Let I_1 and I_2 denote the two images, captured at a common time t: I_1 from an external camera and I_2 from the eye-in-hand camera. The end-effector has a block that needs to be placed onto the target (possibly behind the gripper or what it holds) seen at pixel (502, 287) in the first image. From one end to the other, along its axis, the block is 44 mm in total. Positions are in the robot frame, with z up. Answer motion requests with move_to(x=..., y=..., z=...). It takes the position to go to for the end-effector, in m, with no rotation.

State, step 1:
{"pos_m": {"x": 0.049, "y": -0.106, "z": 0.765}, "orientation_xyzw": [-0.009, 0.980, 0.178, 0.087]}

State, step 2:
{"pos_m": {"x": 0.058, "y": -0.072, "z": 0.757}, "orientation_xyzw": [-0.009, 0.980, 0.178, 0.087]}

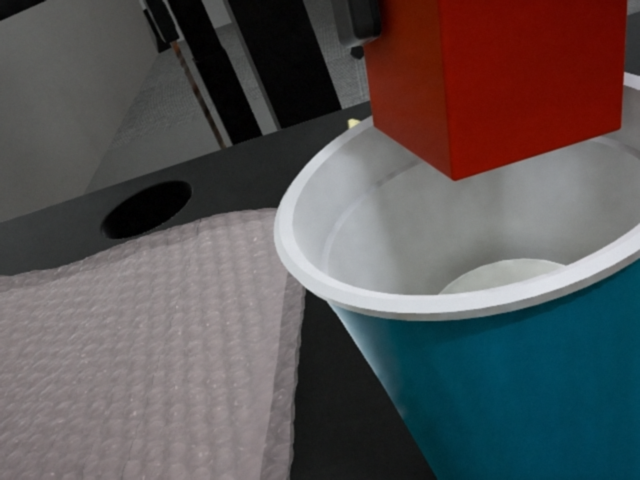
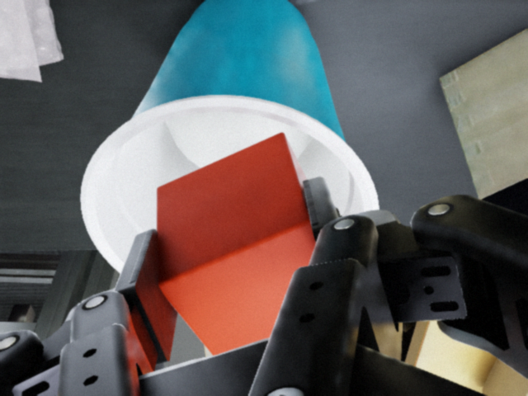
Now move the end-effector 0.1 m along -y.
move_to(x=0.058, y=-0.172, z=0.757)
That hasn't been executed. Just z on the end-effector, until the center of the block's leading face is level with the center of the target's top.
move_to(x=0.058, y=-0.072, z=0.714)
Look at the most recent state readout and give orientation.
[-0.009, 0.980, 0.178, 0.087]
